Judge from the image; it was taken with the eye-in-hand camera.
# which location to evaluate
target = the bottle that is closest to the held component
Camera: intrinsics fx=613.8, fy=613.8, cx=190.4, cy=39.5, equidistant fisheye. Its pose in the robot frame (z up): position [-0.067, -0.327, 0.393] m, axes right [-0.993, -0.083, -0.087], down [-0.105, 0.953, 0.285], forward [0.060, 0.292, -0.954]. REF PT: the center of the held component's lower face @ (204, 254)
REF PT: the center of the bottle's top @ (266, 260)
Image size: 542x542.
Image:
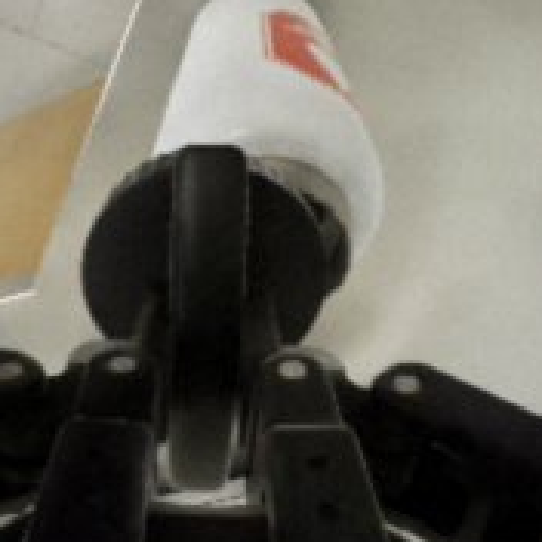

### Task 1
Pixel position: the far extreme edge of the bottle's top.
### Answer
(261, 324)

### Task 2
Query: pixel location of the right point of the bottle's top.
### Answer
(354, 260)

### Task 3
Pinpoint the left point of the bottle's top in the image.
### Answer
(177, 256)

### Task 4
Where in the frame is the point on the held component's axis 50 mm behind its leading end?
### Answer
(205, 334)

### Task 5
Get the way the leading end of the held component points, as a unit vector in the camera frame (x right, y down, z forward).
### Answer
[0.01, -0.03, 1.00]

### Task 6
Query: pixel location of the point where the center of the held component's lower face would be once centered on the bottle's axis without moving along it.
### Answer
(266, 279)

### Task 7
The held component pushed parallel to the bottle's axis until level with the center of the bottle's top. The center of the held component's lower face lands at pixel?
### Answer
(206, 236)

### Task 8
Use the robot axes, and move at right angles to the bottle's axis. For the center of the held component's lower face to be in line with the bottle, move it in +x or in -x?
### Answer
-x

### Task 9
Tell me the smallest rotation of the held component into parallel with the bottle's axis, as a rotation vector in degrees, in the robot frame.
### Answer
[-15, 3, 0]

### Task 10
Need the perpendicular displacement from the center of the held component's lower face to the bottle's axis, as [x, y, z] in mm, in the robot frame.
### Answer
[-20.1, 7.1, 0.0]

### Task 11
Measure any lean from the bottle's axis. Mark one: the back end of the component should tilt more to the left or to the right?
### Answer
left

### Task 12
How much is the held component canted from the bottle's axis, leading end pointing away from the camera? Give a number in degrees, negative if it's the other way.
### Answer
15

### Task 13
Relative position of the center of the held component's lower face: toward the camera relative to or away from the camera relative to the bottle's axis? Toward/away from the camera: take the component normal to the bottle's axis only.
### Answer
toward

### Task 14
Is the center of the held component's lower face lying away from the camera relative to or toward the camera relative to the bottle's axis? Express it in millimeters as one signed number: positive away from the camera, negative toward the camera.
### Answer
-9

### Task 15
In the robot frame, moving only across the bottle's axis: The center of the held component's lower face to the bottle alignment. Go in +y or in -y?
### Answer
+y
